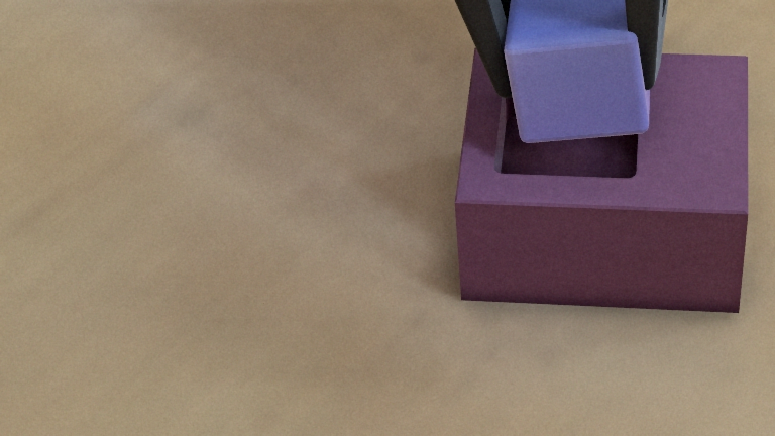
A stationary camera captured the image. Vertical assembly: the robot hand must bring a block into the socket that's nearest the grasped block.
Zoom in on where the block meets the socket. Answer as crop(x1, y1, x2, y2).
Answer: crop(395, 0, 775, 380)
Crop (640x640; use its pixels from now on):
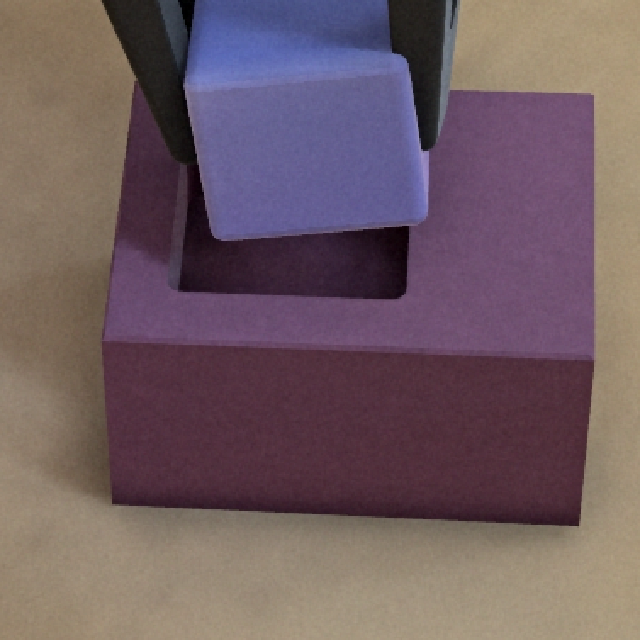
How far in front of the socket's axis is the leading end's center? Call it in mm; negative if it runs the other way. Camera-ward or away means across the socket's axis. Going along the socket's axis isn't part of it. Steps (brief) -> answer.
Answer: Leading end at [324, 172], socket at [292, 205]
Gap along the axis ≈ 8.1 mm
Pushed straight in, it lands at [323, 214]
Its miss has a component of 8.9 px toward the viewer
Scale that way ≈ 5.24 px/mm
Offset = 8.9 / 5.24 = 1.7 mm
Answer: +1.7
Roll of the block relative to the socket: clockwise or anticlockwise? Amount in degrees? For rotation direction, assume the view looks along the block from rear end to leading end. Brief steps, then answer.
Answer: Across its leading end, its midline runs from [219, 181] to [430, 162]
Matched to the socket, that would run from [219, 179] to [430, 164]
So it's rolled about 1° anticlockwise
Answer: 1° anticlockwise
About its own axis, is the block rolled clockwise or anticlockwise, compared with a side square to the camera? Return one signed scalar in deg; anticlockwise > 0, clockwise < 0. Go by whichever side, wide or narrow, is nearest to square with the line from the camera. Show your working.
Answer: Across its leading end, its midline runs from [219, 181] to [430, 162]
Square to the camera, that would run from [219, 189] to [429, 155]
So it's rolled about 7° clockwise
Answer: -7
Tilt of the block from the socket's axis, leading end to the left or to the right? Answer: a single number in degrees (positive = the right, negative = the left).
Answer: +8
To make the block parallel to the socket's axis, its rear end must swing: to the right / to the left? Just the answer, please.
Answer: right
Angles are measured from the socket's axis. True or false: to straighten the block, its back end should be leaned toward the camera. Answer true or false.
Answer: true
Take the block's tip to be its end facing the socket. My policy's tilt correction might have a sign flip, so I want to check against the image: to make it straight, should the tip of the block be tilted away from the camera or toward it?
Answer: The tip should be tilted away from the camera.
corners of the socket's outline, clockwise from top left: [185, 116], [414, 123], [406, 300], [166, 291]
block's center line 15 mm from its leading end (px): [309, 78]
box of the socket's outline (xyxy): [166, 116, 414, 300]
